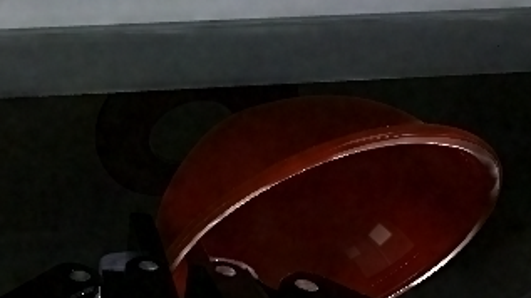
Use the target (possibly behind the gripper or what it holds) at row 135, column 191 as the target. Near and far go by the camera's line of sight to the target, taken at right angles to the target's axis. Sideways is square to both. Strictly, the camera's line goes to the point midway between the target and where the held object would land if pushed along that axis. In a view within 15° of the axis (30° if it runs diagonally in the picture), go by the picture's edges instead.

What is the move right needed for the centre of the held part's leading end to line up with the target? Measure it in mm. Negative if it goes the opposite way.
-16.9

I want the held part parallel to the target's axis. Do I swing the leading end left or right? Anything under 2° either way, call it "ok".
right

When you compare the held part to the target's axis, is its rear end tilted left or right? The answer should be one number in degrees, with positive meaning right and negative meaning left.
+6.2
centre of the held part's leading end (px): (247, 156)
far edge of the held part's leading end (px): (260, 192)
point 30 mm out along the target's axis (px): (211, 187)
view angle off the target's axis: 46.4°
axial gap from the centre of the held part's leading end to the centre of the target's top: 20.2 mm
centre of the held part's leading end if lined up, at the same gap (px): (204, 168)
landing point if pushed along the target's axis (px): (231, 122)
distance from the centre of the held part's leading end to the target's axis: 17.1 mm
